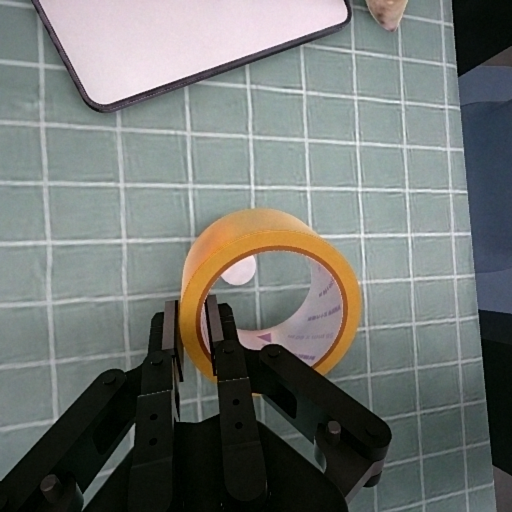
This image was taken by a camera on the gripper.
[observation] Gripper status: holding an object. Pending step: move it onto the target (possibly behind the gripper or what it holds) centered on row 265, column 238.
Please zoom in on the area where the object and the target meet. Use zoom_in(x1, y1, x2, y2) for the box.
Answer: zoom_in(100, 170, 340, 410)
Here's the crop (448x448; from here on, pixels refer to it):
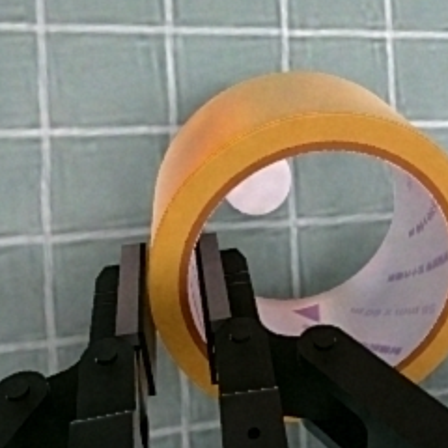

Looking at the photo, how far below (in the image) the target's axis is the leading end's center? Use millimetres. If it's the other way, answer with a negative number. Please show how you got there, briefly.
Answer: Leading end at [292, 205], target at [257, 178]
Gap along the axis ≈ 33.0 mm
Pushed straight on, it lands at [267, 202]
Its miss has a component of 23.8 px down in the image
Scale that way ≈ 2.55 px/mm
Offset = 23.8 / 2.55 = 9.3 mm
Answer: 9.3

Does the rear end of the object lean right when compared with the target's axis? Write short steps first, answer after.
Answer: Leading end at [292, 205]
50 mm back along its center line: [321, 272]
If it were straight, that would be at [346, 212]
The difference has a component of 20.9 px left
At about 3.38 px/mm, that's 20.9 / 3.38 = 6.2 mm
Its rear end leans asin(6.2 / 50) = 7° that way, so its leading end points right
Answer: no

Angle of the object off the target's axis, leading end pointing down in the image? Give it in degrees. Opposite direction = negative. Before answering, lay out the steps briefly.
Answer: Leading end at [292, 205]
50 mm back along its center line: [321, 272]
If it were straight, that would be at [346, 212]
The difference has a component of 60.8 px down in the image
At about 3.61 px/mm, that's 60.8 / 3.61 = 16.8 mm
Its rear end leans asin(16.8 / 50) = 20° that way, so its leading end points up in the image
Answer: -20

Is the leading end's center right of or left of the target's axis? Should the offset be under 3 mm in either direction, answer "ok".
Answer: right
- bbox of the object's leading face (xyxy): [154, 70, 423, 324]
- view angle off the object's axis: 24°
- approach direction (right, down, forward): [-0.30, 0.02, 0.95]
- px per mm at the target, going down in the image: 2.6
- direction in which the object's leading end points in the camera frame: [-0.16, -0.31, 0.94]
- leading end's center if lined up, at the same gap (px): [281, 178]
